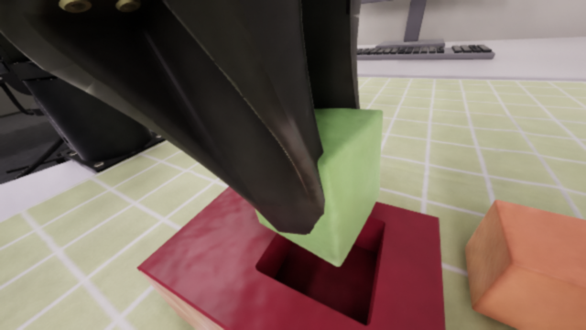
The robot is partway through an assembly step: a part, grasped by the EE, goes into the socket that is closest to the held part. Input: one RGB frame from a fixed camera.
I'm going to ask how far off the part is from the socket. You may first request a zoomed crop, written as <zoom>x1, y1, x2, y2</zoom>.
<zoom>240, 110, 460, 330</zoom>
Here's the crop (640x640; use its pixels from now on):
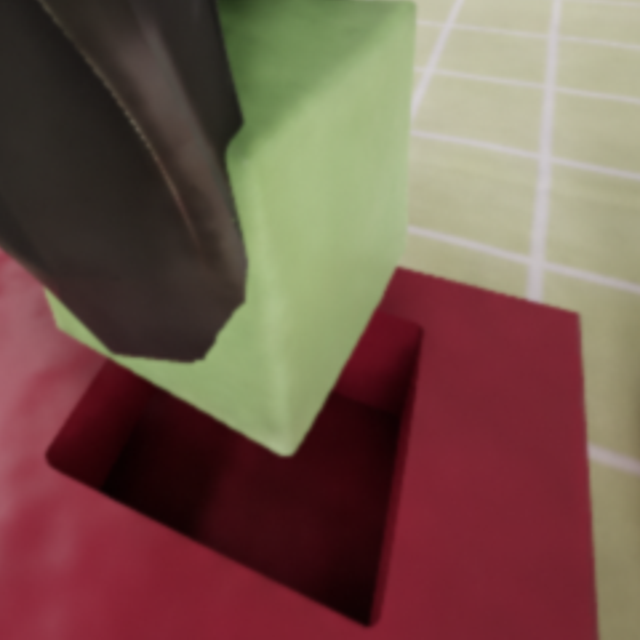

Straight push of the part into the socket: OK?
Not yet. Tilt the part's tail end 5.1 degrees right, pivoting on its lower end. Roll it 10.9 degrees counterclockwise, as seen from its tail end. Move the part 2.0 mm right and 10.0 mm to the near side. Then push it straight in.

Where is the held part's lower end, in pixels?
(234, 286)

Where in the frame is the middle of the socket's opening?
(250, 387)

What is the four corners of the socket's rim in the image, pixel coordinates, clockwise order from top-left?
(179, 250), (433, 324), (377, 632), (35, 461)

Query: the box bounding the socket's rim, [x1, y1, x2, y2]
[35, 250, 433, 632]

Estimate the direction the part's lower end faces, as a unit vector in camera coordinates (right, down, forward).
[0.16, 0.84, 0.52]

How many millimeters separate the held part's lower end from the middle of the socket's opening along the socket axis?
7.5 mm

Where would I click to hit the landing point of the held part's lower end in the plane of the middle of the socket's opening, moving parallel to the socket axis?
(234, 324)

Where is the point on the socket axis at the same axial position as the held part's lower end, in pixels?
(250, 347)
